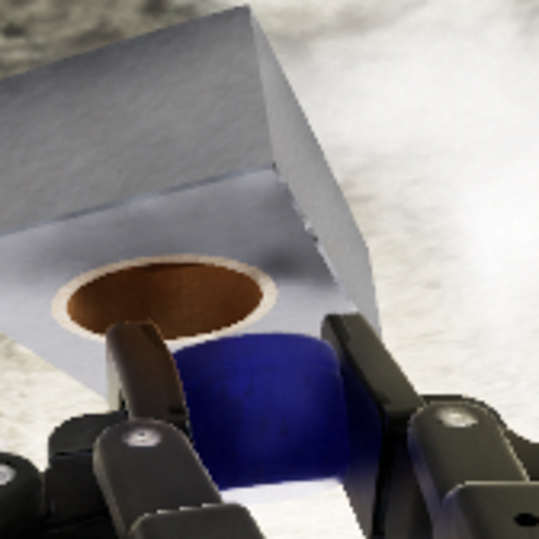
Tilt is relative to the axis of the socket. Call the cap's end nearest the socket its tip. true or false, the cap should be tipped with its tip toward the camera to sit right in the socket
false
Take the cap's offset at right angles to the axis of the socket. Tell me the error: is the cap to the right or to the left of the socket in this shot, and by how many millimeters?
To the right, 12.0 millimeters
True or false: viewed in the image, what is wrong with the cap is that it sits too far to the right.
True
